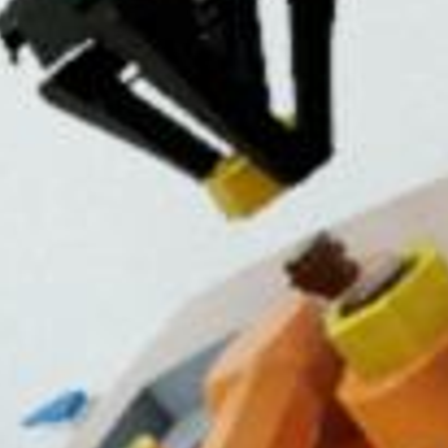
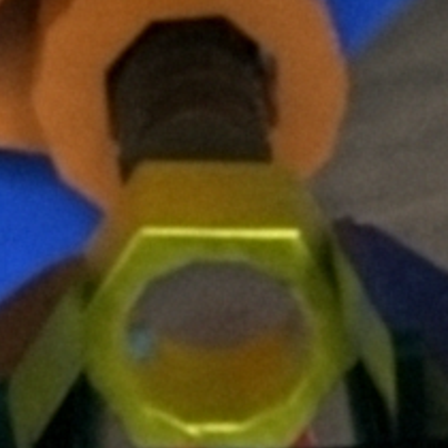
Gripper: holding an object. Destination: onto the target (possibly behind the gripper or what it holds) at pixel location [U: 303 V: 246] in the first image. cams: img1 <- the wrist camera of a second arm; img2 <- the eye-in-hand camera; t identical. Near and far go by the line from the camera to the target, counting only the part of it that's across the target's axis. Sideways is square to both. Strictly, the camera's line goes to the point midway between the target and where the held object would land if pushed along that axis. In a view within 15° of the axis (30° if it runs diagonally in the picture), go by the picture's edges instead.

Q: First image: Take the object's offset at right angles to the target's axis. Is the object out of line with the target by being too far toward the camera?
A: No
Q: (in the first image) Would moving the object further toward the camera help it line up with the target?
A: Yes
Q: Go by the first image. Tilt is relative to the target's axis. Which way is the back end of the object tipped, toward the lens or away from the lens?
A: Toward the lens
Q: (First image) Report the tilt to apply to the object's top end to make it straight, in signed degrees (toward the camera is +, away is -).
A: -4°
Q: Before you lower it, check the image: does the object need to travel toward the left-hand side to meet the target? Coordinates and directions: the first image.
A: Yes
